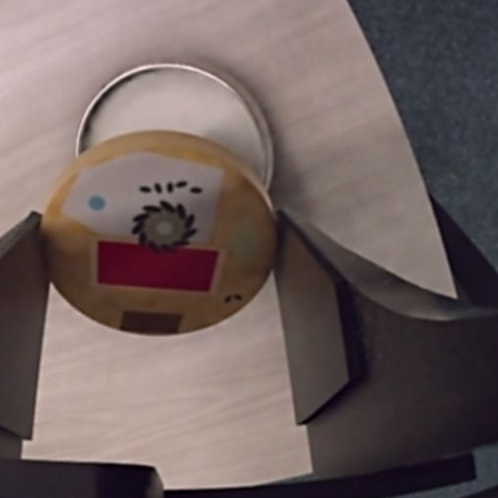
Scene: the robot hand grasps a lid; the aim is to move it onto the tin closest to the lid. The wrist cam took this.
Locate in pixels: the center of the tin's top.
(166, 162)
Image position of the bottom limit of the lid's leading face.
(157, 317)
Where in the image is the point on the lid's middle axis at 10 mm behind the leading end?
(158, 257)
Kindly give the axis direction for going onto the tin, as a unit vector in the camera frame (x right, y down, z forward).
[0.26, -0.40, 0.88]
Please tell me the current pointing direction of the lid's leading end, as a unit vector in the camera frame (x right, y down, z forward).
[0.02, -0.62, 0.78]
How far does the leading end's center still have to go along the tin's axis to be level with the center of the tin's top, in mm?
22.2 mm
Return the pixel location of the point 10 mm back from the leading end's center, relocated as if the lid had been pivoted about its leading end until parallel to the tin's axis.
(149, 249)
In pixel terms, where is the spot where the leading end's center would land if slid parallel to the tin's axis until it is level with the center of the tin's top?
(174, 212)
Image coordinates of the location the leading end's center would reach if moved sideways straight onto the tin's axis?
(149, 179)
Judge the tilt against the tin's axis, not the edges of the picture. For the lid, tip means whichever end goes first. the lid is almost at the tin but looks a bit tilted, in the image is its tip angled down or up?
its tip is angled up.
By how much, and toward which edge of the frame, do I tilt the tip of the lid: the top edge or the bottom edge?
14.4° toward the bottom edge
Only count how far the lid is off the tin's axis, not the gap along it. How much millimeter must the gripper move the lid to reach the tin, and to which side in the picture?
2.7 mm to the left
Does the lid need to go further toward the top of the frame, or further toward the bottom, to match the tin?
Further toward the top
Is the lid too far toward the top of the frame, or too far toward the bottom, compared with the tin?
Too far toward the bottom
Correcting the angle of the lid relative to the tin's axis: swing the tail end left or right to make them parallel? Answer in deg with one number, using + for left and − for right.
+13.4
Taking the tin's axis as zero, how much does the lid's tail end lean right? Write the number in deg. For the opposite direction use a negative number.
+13.4
